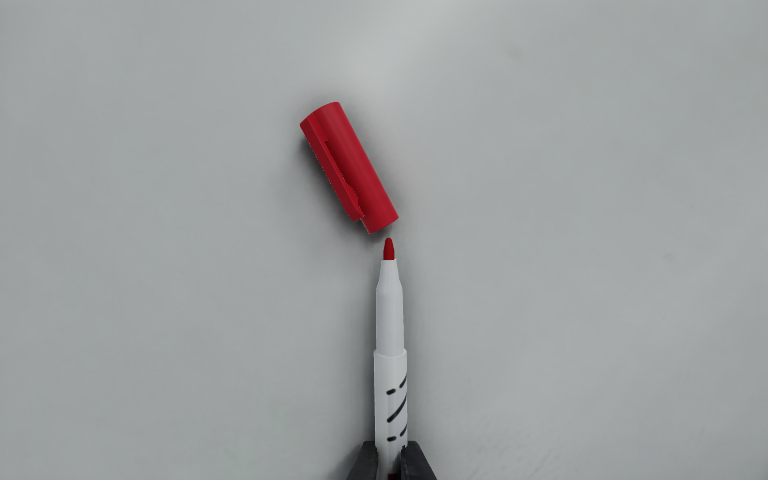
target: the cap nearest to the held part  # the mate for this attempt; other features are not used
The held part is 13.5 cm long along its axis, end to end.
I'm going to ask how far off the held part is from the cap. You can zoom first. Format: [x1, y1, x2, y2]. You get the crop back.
[340, 180, 480, 320]
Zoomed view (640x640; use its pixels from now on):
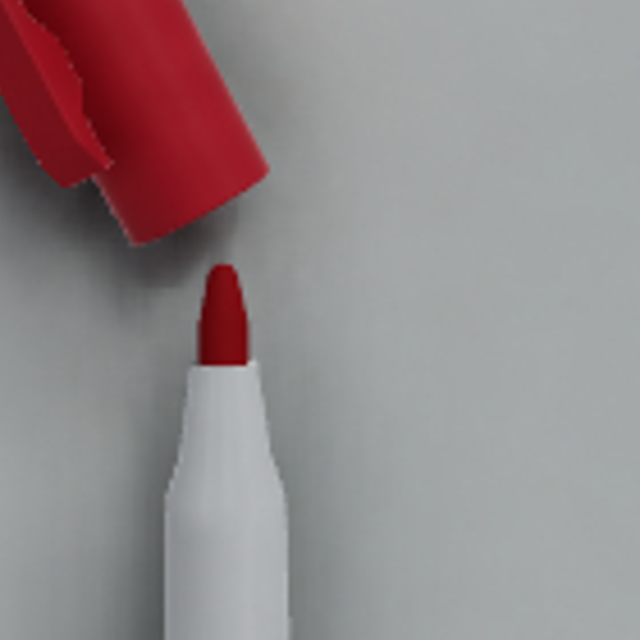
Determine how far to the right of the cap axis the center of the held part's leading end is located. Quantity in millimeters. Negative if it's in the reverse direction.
-1
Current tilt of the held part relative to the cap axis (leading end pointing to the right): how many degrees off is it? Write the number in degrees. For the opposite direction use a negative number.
28
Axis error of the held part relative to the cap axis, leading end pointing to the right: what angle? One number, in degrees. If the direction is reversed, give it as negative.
28
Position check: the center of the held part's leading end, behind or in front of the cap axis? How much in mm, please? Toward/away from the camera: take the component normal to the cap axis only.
Hard to tell from this view: somewhere between 15 mm in front and 3 mm behind. A closer look or another angle would help.
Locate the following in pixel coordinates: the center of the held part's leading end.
(222, 262)
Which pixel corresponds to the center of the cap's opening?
(202, 209)
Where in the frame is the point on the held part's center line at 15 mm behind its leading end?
(225, 487)
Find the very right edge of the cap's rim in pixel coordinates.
(263, 175)
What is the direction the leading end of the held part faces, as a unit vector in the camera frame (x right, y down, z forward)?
[-0.01, -0.99, -0.10]
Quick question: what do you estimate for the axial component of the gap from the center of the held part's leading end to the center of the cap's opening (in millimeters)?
3
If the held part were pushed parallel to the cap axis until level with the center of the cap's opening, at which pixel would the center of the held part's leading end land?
(199, 219)
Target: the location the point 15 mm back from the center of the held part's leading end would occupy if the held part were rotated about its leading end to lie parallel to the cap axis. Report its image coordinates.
(331, 459)
